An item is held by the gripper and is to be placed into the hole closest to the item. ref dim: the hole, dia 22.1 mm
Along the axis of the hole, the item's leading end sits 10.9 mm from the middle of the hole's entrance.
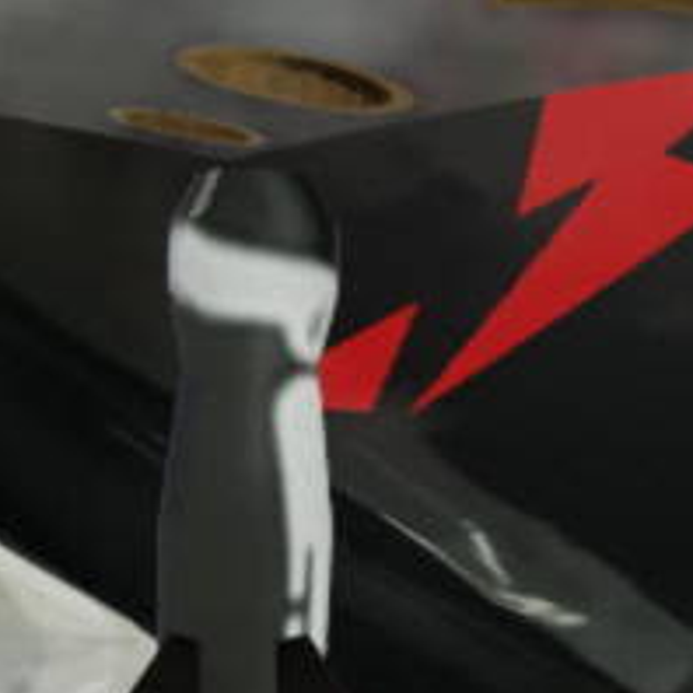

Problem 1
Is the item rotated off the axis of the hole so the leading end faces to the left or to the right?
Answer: Left
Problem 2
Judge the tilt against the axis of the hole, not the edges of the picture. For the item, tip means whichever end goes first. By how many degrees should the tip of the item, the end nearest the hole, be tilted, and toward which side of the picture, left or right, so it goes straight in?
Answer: 9° to the right
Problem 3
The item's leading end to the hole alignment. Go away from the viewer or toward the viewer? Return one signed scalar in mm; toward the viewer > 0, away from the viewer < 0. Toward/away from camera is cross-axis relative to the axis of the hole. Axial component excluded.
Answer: 7.0
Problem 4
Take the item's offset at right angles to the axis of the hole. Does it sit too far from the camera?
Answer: Yes.
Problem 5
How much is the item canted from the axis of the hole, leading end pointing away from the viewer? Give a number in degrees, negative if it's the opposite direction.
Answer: 4
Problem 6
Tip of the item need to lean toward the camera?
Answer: Yes
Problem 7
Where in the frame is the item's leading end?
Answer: (256, 178)
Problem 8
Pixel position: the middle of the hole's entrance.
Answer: (294, 81)
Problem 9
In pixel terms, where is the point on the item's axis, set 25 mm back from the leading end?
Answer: (249, 388)
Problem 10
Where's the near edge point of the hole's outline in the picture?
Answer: (300, 58)
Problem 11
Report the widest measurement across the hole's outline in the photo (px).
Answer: 199
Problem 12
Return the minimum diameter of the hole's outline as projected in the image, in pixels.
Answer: 43
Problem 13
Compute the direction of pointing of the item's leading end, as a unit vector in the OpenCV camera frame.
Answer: [0.03, -1.00, -0.03]
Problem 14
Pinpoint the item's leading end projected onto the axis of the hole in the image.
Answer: (276, 175)
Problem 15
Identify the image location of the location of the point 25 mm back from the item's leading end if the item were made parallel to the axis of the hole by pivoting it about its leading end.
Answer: (218, 384)
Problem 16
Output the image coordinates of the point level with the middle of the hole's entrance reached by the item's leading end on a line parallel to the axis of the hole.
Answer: (273, 90)
